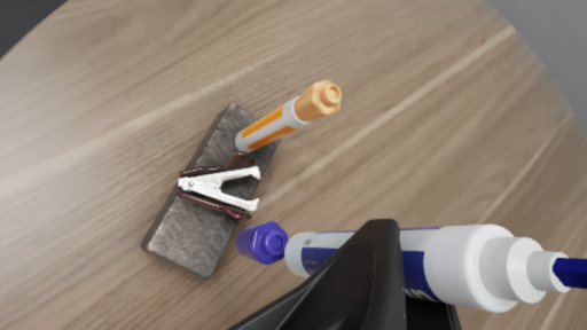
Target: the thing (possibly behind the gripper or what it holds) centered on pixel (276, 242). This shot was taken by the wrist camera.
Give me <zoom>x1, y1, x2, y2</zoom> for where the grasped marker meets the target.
<zoom>250, 200, 370, 320</zoom>
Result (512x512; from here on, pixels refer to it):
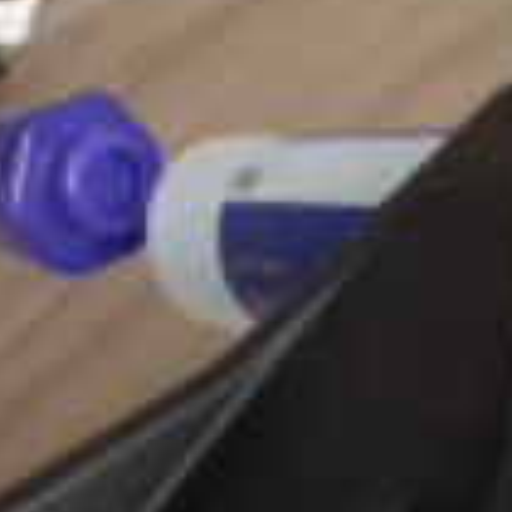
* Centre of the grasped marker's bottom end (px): (227, 229)
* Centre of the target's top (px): (114, 182)
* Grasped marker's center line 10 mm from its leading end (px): (274, 233)
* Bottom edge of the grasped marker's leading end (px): (224, 324)
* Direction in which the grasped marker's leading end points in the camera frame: [-0.41, 0.18, 0.89]
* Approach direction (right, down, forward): [-0.49, 0.16, 0.86]
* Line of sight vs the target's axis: 27°
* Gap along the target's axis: 13.8 mm
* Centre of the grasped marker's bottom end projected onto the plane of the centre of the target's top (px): (159, 225)
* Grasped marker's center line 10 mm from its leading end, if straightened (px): (283, 233)

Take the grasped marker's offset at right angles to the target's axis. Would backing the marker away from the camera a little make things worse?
Yes

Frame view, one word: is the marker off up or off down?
down

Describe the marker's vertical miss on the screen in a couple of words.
Too far down
